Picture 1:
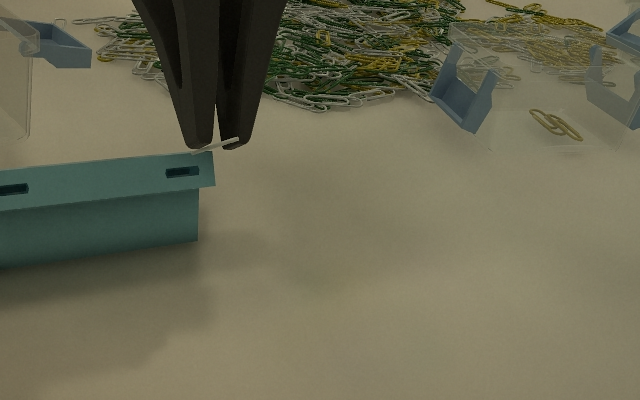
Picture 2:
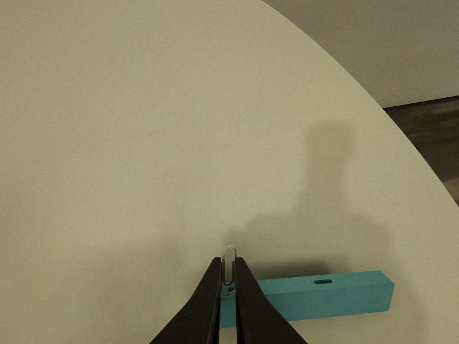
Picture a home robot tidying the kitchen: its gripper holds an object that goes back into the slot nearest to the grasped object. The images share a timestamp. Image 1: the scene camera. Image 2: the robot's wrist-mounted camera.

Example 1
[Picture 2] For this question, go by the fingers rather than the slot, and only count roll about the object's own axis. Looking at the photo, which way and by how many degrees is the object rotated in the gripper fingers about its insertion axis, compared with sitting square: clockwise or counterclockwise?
counterclockwise, 18.0°
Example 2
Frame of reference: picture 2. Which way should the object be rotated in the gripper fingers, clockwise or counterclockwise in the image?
Clockwise
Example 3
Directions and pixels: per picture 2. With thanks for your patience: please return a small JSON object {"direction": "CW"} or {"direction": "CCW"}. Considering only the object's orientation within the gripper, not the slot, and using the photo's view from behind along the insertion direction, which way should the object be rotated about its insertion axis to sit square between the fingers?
{"direction": "CW"}
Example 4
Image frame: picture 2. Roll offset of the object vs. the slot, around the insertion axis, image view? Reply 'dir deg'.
ccw 11.7
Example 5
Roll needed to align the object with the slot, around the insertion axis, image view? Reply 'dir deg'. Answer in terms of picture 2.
cw 11.7
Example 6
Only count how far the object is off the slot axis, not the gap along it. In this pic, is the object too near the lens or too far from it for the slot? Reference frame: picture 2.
Too near
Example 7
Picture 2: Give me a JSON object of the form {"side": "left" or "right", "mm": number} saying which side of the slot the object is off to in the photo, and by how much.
{"side": "left", "mm": 4.6}
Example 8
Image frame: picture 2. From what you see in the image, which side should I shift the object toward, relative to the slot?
The right
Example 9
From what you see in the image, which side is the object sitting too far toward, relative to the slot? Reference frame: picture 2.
The left
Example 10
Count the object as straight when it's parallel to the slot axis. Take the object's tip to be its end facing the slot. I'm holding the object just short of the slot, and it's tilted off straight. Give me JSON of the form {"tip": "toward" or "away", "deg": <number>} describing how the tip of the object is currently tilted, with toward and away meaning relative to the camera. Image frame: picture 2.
{"tip": "away", "deg": 5.0}
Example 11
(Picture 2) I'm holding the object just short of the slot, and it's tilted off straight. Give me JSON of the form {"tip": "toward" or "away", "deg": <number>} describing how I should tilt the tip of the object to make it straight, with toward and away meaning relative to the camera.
{"tip": "toward", "deg": 5.0}
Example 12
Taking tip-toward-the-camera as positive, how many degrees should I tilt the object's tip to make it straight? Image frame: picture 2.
5.0 degrees
